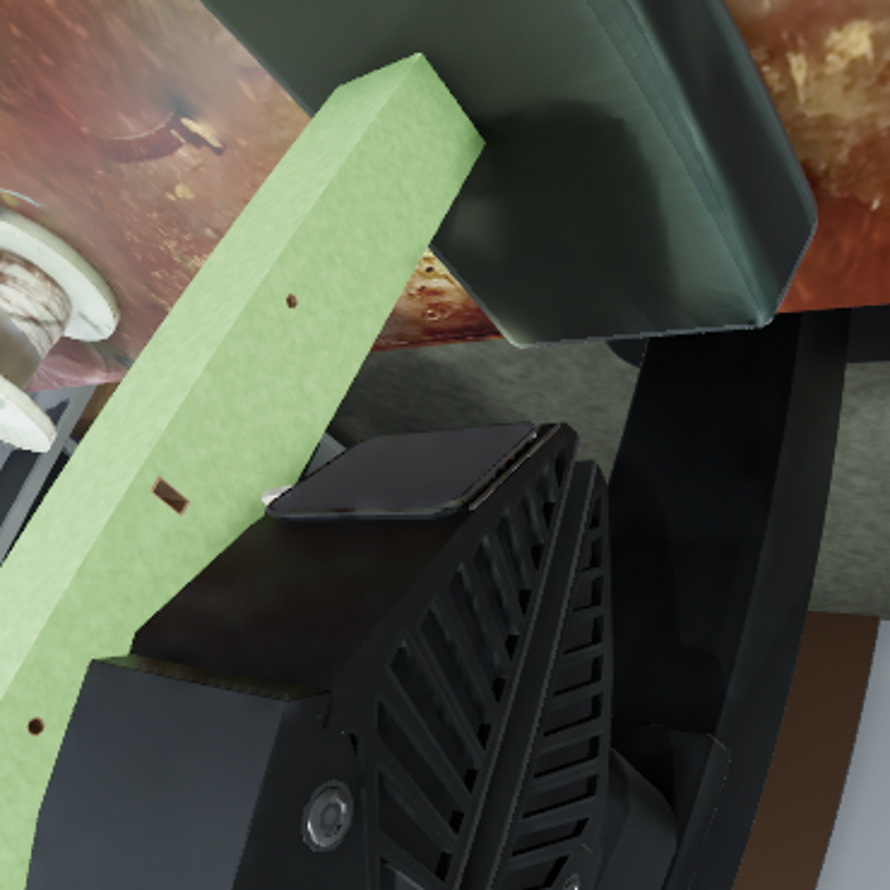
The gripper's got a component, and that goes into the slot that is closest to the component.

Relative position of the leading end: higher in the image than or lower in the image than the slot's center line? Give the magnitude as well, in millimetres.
Lower, 0.2 mm
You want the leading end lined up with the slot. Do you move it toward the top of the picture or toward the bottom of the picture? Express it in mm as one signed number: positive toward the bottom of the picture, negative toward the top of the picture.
-0.2
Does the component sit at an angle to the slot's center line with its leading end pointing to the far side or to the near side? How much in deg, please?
Hard to tell from this view: probably between 33° to the near side and 2° to the far side. A closer look or another angle would help.
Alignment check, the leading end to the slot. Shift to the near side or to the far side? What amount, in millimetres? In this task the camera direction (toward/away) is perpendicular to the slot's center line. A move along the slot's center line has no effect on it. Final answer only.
Near side, 0.5 mm
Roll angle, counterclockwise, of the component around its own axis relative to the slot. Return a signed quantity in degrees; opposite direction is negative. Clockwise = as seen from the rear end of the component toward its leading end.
-7
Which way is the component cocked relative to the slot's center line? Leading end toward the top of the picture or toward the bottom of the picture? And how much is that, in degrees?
Can't tell exactly from this view: probably between 1° down and 35° down. A closer look or another angle would help.
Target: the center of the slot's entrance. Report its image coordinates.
(170, 496)
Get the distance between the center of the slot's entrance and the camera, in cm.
14.5 cm
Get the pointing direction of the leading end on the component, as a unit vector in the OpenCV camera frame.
[-0.82, 0.22, 0.53]
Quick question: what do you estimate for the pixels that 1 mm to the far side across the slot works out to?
5.1
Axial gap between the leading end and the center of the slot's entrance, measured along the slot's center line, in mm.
27.4 mm
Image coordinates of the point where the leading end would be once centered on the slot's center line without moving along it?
(270, 505)
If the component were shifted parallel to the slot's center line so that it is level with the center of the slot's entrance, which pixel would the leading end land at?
(173, 497)
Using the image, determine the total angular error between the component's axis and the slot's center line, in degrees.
17°
